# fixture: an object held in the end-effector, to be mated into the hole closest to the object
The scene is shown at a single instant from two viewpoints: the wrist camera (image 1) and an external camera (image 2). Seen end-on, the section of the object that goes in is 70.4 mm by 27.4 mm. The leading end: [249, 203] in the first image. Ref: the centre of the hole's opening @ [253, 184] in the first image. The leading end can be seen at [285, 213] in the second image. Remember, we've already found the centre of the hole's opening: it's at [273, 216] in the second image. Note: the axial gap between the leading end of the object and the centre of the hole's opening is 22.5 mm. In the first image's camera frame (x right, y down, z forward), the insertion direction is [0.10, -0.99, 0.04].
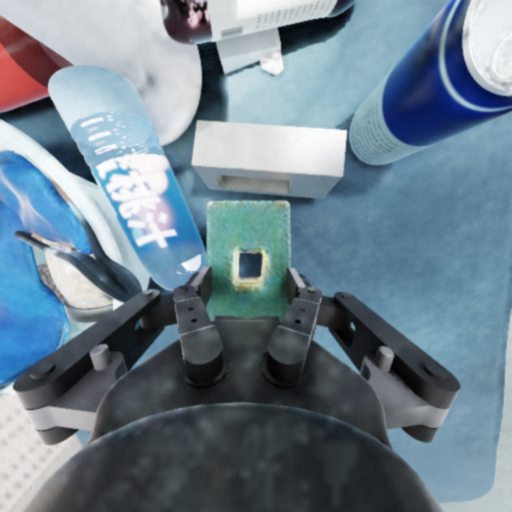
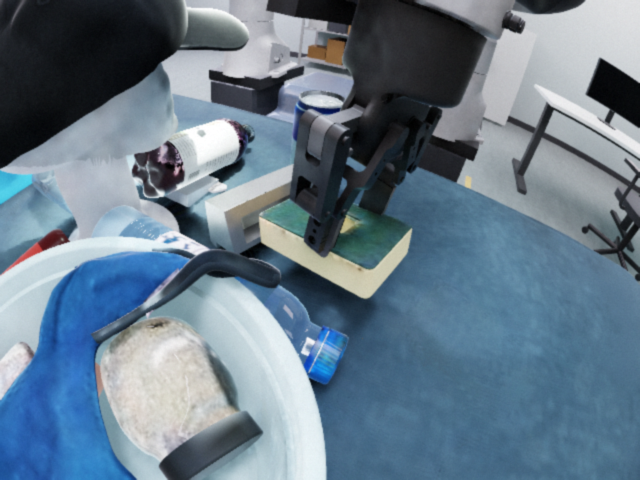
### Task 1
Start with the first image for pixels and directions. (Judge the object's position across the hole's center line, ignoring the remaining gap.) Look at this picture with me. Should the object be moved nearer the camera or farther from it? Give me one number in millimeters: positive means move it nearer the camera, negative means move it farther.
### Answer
-10 mm

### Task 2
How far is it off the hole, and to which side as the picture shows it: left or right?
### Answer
2 mm to the left

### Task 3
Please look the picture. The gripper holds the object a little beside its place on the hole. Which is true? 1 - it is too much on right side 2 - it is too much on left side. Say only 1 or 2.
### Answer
2

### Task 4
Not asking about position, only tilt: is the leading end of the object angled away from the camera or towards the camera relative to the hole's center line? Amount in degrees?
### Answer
4° towards

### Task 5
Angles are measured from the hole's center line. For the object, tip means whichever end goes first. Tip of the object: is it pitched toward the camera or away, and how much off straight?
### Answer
Toward, 4°

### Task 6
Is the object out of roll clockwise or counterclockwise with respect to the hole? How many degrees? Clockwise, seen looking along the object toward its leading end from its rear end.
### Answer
3° clockwise

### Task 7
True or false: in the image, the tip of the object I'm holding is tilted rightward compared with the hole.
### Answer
False

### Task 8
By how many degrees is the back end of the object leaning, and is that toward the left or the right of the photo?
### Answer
6°, toward the right.
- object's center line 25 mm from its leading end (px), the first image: [249, 231]
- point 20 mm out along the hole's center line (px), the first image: [251, 205]
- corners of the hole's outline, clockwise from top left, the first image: [213, 174], [292, 180], [288, 193], [220, 188]
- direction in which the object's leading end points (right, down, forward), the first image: [0.00, -1.00, -0.04]
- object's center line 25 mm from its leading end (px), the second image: [306, 222]
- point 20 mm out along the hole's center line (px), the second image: [286, 222]
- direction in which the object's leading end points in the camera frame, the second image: [-0.78, -0.36, 0.52]
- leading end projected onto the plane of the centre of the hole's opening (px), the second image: [271, 206]
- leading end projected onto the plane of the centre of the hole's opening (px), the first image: [251, 179]

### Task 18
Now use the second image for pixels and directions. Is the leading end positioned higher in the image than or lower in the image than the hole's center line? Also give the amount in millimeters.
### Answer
7 mm higher

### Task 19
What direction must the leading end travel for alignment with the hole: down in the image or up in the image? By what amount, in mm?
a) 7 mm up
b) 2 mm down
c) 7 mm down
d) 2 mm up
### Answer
c
